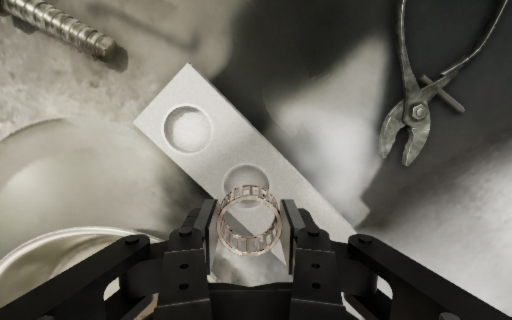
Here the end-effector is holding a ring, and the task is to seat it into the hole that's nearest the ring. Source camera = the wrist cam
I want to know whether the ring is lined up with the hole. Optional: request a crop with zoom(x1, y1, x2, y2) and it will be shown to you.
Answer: zoom(160, 110, 310, 260)
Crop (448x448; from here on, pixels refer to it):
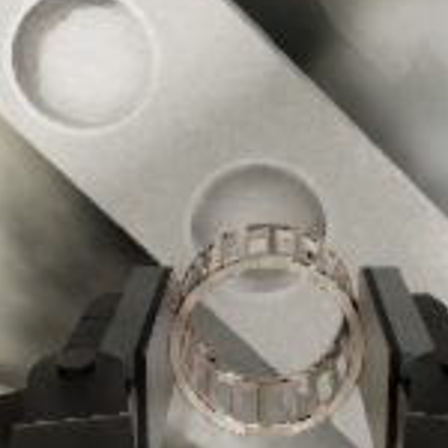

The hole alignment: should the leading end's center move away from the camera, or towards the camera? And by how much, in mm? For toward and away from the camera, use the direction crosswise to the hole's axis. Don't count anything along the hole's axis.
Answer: Away, 10.7 mm

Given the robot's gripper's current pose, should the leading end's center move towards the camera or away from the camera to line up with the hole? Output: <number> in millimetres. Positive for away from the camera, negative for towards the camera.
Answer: 10.7

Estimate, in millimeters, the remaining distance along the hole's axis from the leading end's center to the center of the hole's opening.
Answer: Hard to tell from this far: probably 66 to 91 mm. A closer look would settle it.
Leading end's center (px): [266, 307]
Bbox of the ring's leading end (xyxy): [178, 223, 354, 388]
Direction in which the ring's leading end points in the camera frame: [-0.02, -0.22, 0.98]
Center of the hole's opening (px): [258, 229]
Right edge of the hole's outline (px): [326, 233]
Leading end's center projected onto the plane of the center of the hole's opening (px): [271, 193]
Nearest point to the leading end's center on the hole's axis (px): [248, 358]
